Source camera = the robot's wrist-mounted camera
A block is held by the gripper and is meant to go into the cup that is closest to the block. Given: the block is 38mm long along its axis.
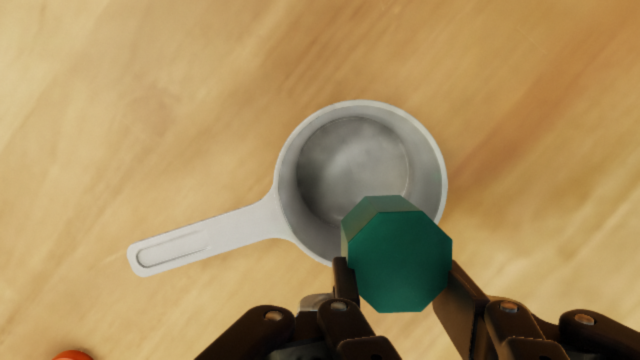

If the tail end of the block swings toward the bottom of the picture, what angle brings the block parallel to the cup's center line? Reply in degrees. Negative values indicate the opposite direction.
1

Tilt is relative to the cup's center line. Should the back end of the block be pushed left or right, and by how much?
Left, 2°

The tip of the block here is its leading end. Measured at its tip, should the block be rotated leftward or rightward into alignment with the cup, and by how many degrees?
Rightward, 2°

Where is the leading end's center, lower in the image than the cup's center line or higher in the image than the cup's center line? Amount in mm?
lower, 18.5 mm

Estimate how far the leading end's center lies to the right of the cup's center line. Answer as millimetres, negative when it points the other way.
8.8

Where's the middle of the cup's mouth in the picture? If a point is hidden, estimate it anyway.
(359, 188)

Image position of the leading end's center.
(382, 236)

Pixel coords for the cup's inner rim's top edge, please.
(361, 105)

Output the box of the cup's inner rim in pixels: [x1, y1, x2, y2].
[278, 105, 442, 266]

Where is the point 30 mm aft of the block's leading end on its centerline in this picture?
(396, 256)

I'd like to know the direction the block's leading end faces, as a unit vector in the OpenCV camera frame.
[-0.02, -0.11, 0.99]

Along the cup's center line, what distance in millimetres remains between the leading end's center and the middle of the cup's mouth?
Unclear from nearly end-on: roughly 19 to 41 mm. A look from the side would help.

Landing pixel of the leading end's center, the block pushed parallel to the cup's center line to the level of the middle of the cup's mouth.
(377, 224)

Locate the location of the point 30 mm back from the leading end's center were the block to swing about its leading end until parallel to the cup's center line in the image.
(392, 257)
